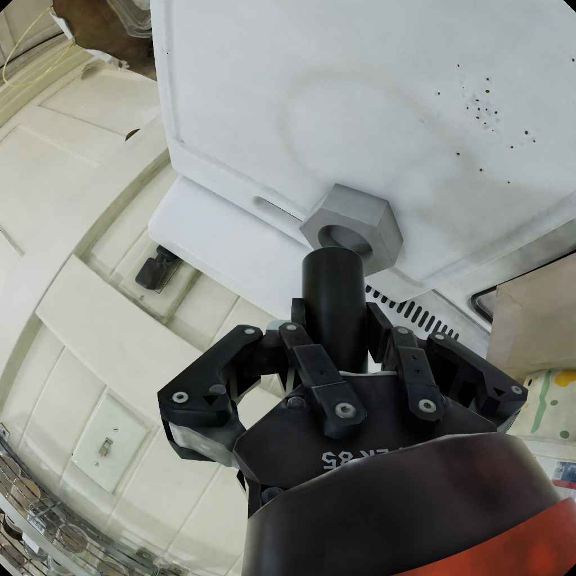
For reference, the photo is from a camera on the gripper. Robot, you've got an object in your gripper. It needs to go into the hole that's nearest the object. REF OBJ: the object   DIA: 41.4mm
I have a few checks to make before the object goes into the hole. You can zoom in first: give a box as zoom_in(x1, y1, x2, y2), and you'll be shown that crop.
zoom_in(220, 210, 440, 430)
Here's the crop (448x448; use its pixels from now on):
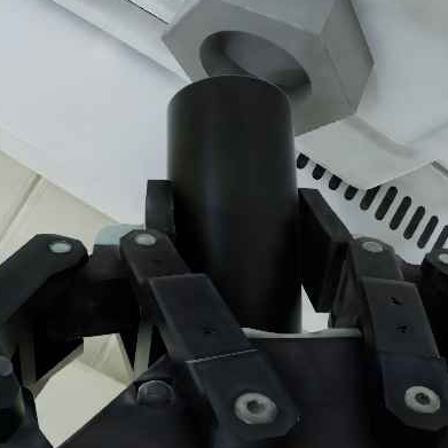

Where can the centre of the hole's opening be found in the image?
(254, 74)

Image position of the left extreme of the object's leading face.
(167, 101)

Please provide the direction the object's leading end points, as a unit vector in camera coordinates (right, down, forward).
[0.05, -0.89, 0.46]

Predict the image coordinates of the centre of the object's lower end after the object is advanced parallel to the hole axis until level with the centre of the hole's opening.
(253, 62)

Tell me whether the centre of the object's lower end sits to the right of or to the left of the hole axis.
left

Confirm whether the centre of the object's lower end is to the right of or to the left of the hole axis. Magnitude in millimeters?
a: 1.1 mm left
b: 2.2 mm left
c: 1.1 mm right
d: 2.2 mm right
b

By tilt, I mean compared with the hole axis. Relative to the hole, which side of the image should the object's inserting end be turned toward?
Right

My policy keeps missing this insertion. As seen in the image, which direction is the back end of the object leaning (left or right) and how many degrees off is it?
Right, 25 degrees

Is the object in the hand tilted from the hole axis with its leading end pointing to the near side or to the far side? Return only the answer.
far side

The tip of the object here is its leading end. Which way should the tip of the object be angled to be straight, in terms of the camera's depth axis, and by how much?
Toward the camera, 7°

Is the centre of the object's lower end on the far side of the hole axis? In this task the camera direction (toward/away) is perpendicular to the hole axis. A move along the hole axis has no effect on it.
no
